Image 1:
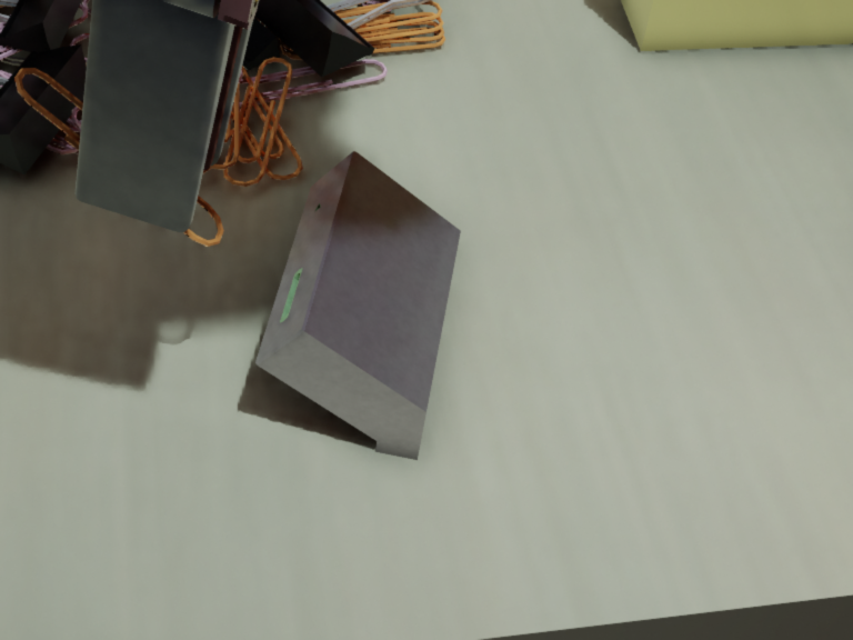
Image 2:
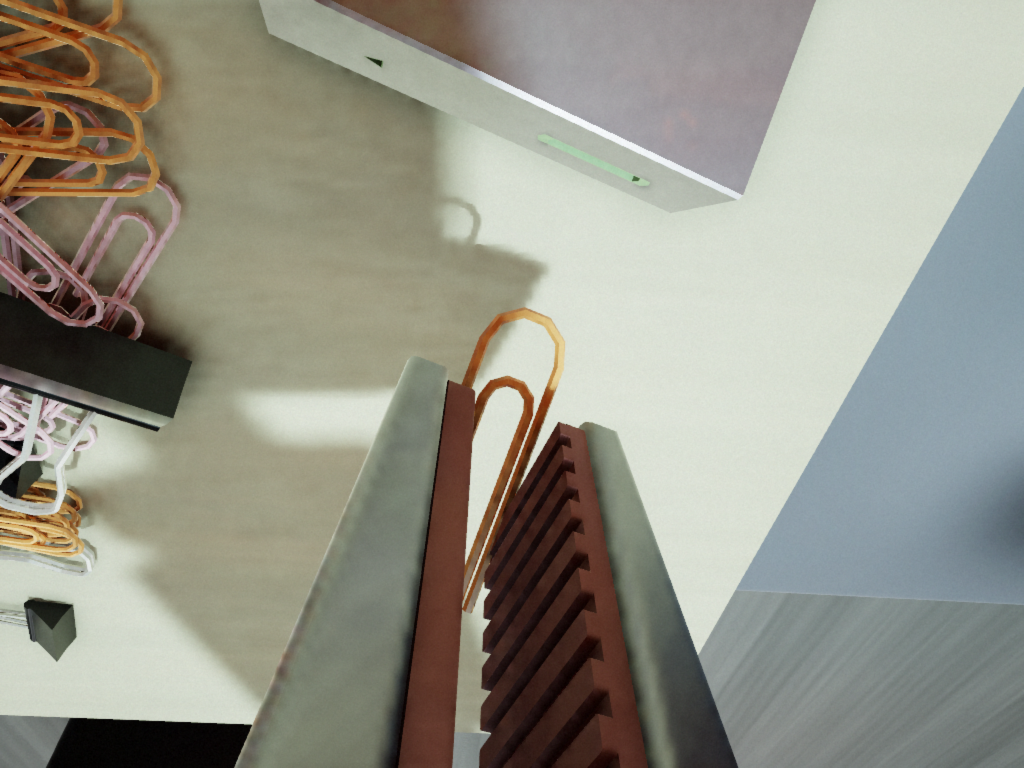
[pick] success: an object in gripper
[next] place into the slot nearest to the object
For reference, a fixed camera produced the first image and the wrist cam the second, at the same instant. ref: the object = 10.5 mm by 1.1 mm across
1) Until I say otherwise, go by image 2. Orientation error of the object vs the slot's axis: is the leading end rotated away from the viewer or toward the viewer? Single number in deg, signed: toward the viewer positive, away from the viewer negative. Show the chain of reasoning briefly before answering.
If it were straight, the object would be seen about 87° from end-on
It's seen about 83° from end-on
Its rear end leans 87 - 83 = 4° toward the viewer, so its leading end points away from the viewer
Final answer: -4
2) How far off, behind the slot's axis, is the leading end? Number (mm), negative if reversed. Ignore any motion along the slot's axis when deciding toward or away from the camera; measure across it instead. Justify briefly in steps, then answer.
Image 2: leading end at (537, 312), slot at (594, 161)
Image 1: leading end at (221, 238), slot at (291, 294)
Let g be the gap along the axis, d the offset away from image 2's camera, and s the offset to the right in image 2
s ≈ -0.3 mm
In image 2 it looks 17.2 mm out along the axis: 0.96 g + 0.27 d = 17.2
In image 1 it looks -1.5 mm across the axis (down is positive): 0.87 d + 0.5 s = -1.5
Solving: g = 18.4 mm, d = -1.6 mm
Final answer: -1.6
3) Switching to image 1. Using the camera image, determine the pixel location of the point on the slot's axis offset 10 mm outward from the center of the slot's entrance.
(250, 267)
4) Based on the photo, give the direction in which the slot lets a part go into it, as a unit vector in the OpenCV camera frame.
[0.74, 0.52, 0.42]
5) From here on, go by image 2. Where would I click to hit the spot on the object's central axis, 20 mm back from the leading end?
(475, 478)
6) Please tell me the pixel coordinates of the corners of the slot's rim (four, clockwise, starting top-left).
(545, 142), (551, 138), (642, 179), (634, 182)
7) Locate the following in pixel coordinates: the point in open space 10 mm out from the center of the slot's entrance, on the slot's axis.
(564, 244)
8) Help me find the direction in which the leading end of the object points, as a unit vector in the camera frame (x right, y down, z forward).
[0.35, -0.94, 0.01]
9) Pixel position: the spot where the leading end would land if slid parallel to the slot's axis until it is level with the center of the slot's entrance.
(593, 156)
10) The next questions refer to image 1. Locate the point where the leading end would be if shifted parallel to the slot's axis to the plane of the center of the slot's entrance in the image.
(296, 289)
